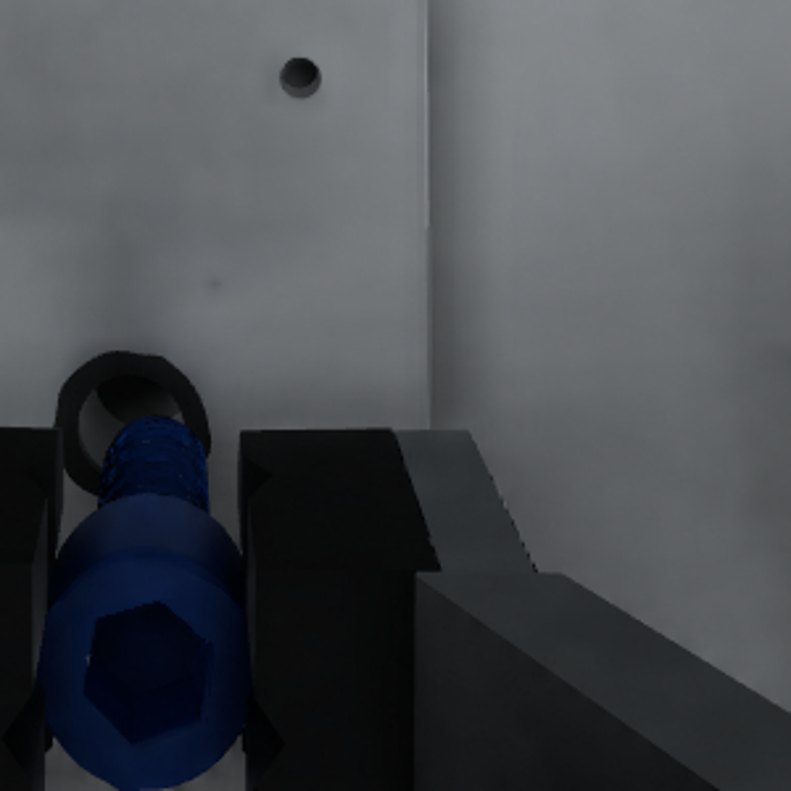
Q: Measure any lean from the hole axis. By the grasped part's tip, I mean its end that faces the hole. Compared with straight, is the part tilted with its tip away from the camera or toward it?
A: It's tilted with its tip away from the camera.
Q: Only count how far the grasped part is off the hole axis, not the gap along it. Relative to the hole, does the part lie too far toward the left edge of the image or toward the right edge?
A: It lies too far toward the right edge.
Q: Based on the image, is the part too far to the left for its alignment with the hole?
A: No
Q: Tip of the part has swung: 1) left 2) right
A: 1
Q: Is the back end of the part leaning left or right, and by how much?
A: Right, 2.6°
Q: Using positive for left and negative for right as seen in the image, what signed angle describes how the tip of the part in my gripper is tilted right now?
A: 2.6°
